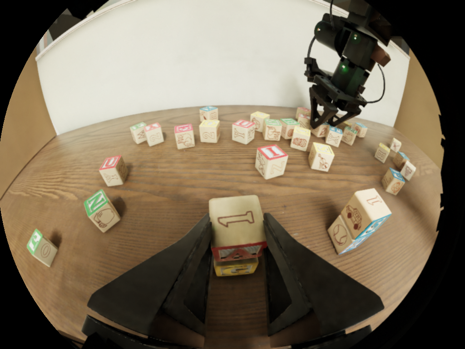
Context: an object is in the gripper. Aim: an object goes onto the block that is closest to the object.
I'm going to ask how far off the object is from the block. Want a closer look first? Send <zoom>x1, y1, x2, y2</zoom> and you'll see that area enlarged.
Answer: <zoom>180, 190, 280, 290</zoom>
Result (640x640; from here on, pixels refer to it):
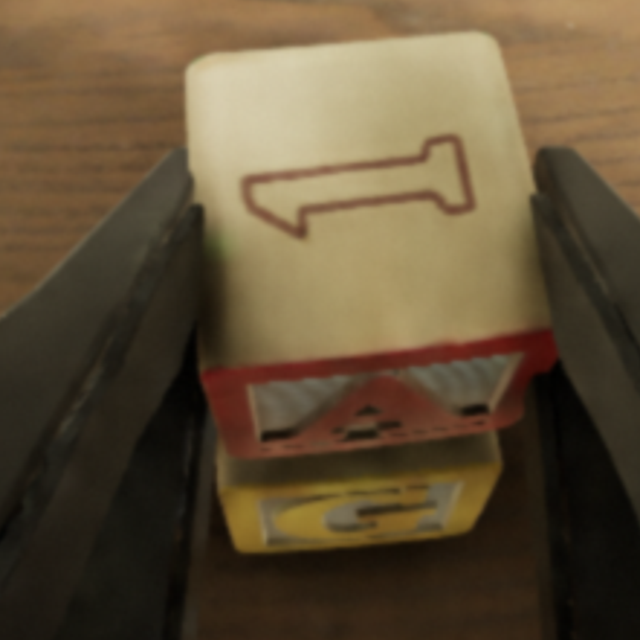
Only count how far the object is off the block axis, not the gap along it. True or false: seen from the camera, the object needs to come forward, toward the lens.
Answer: True
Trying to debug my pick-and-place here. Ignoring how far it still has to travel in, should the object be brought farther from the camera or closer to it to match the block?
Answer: Closer
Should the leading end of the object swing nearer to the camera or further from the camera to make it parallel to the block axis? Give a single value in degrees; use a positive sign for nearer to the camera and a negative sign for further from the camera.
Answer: 5
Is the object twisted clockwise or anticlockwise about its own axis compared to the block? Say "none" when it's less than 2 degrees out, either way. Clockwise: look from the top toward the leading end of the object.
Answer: none
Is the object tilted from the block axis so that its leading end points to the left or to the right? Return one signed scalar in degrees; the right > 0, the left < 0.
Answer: 0
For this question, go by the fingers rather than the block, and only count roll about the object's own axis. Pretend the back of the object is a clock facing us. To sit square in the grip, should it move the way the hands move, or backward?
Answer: It should move the way the hands move, 8°.
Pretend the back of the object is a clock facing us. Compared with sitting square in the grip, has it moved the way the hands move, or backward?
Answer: It has moved backward, 8°.
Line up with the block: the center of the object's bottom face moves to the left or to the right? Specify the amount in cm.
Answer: 0.0 cm
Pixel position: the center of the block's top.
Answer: (348, 352)
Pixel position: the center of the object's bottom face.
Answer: (354, 315)
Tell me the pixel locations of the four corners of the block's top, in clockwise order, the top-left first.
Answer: (212, 242), (456, 224), (502, 466), (221, 492)
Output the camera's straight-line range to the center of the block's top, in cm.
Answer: 11.7 cm
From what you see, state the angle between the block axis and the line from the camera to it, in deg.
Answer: 24 degrees
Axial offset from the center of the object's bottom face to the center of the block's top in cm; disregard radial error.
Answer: 0.4 cm
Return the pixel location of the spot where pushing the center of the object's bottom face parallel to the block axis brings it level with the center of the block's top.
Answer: (353, 331)
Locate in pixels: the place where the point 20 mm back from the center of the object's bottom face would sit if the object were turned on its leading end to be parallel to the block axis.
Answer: (361, 220)
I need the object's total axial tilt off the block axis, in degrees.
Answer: 5 degrees
